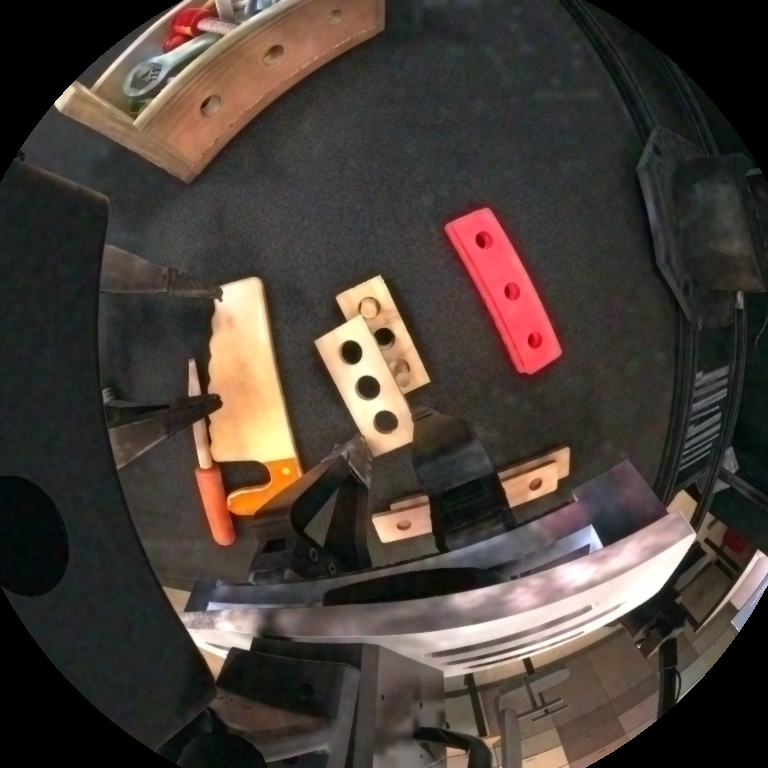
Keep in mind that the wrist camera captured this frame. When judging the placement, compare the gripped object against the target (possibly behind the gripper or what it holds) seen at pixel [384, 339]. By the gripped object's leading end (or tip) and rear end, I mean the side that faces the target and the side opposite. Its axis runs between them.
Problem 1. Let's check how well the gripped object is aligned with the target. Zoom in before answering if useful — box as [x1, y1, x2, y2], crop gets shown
[170, 170, 520, 520]
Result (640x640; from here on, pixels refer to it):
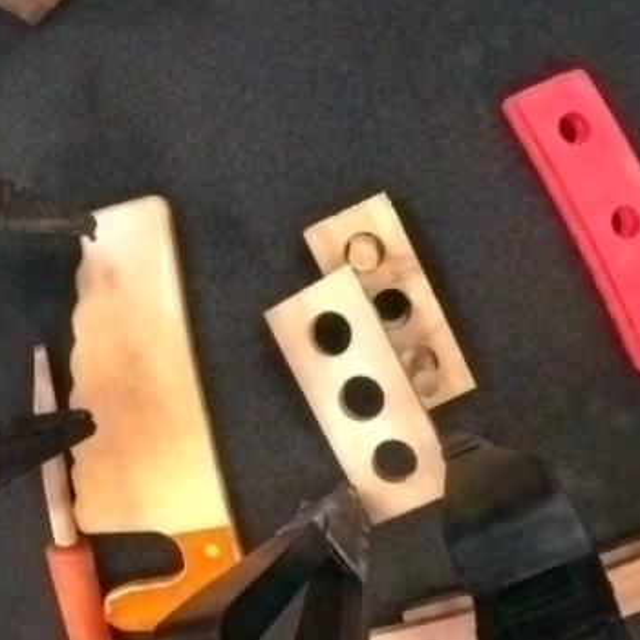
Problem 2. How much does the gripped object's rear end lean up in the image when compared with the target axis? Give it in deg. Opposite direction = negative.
3
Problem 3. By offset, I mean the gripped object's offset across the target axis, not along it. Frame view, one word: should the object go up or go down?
up
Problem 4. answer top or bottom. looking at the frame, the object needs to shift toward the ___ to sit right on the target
top
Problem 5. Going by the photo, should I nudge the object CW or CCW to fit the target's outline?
Nudge it 2° CW.
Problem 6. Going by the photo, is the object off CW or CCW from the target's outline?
It's off 2° CCW.
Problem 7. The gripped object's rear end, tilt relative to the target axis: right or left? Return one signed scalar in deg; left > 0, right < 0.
12
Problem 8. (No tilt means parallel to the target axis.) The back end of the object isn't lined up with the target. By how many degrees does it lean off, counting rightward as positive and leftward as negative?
-12°
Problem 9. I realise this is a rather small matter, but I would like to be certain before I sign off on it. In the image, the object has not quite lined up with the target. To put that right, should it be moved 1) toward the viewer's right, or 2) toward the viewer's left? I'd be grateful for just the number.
1
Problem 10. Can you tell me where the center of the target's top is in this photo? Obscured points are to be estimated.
(391, 310)
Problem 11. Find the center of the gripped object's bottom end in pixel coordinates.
(365, 396)
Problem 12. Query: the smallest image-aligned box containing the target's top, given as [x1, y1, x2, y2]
[300, 190, 477, 424]
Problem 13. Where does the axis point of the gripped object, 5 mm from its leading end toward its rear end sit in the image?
(361, 400)
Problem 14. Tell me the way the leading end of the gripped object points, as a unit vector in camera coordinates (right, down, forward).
[0.18, -0.19, 0.97]
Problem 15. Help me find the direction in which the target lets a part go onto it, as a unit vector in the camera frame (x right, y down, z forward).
[-0.03, -0.24, 0.97]
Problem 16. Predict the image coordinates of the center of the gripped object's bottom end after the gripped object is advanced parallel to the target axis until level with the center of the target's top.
(366, 379)
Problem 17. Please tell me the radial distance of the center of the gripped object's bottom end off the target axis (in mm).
24
